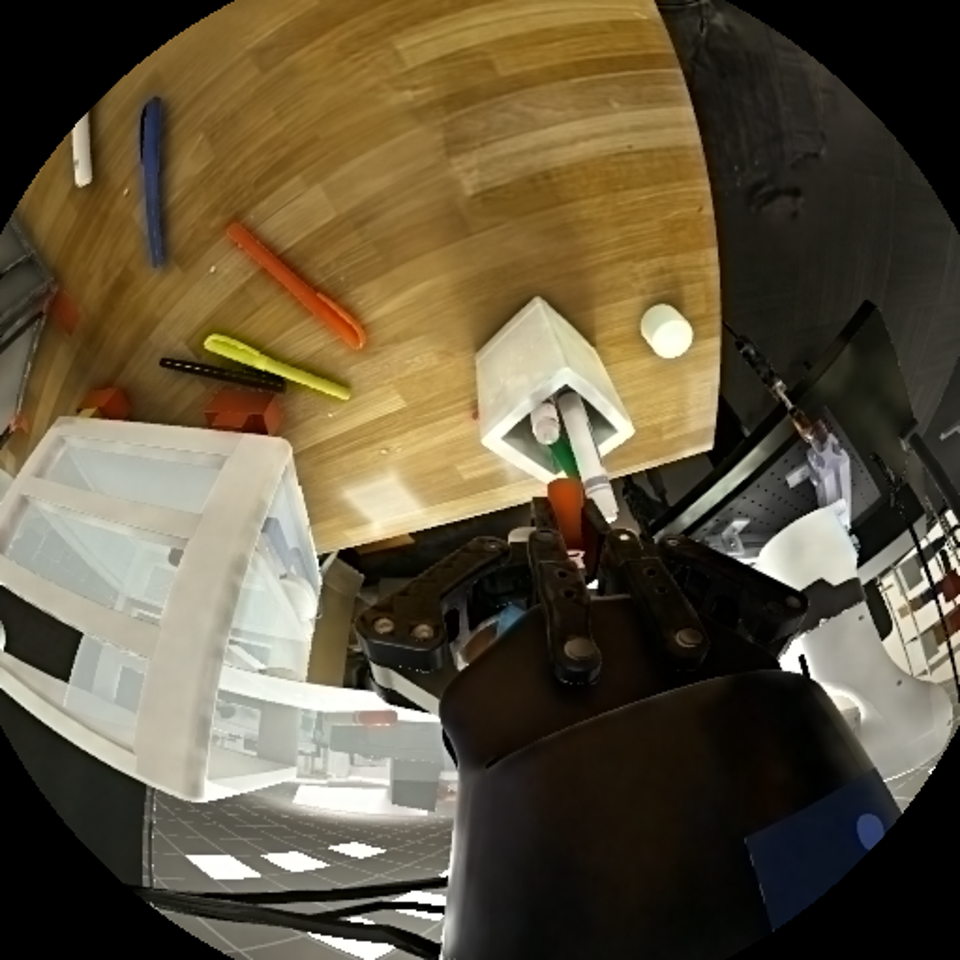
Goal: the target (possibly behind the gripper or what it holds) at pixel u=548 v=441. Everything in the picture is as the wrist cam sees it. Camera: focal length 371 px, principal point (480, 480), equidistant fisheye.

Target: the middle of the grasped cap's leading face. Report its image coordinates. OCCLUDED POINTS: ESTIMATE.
(564, 484)

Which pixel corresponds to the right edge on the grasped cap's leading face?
(581, 482)

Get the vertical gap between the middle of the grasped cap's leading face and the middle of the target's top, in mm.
27 mm

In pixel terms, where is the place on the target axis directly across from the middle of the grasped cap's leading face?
(558, 482)

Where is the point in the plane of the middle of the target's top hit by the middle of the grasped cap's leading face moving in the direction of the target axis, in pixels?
(554, 444)

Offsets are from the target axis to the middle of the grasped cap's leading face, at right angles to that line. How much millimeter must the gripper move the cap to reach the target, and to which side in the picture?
3 mm to the left

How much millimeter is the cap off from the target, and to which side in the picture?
3 mm to the right

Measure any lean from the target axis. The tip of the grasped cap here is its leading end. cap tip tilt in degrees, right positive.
7

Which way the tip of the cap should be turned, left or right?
It should be turned to the left.

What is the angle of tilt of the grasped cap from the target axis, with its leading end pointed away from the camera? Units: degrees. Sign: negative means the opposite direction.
-12

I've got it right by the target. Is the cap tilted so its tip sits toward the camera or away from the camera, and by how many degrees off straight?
Tip toward the camera, 12°

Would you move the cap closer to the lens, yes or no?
Yes

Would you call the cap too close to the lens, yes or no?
No
